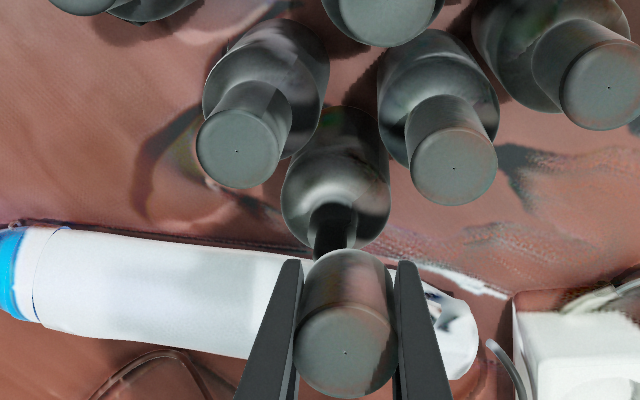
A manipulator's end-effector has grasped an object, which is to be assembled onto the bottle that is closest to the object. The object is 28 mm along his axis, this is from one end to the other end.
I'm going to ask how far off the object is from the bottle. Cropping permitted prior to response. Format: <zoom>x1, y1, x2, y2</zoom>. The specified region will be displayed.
<zoom>190, 140, 450, 400</zoom>
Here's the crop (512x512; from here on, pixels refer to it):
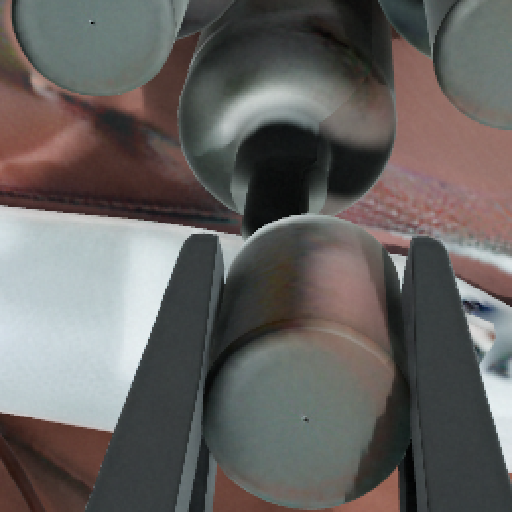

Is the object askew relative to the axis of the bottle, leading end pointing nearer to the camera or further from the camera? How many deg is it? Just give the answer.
Further, 9°

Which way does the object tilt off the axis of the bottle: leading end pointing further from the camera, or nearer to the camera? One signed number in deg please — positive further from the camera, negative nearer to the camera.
9

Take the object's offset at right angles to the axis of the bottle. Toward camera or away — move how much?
5 mm away from the camera.

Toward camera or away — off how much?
5 mm toward the camera.

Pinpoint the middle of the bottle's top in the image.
(273, 231)

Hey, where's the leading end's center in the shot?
(312, 293)

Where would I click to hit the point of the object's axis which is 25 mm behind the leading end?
(306, 402)

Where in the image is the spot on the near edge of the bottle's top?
(276, 202)

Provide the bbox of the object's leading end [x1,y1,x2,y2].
[226, 211, 400, 371]

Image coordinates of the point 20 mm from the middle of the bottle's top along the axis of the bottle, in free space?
(263, 317)

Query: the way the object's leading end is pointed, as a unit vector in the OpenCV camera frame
[0.07, -0.29, 0.95]

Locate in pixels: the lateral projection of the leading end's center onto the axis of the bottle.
(262, 323)

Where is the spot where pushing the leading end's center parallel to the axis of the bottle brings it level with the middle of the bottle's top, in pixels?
(318, 203)

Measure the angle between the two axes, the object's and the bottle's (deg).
9°
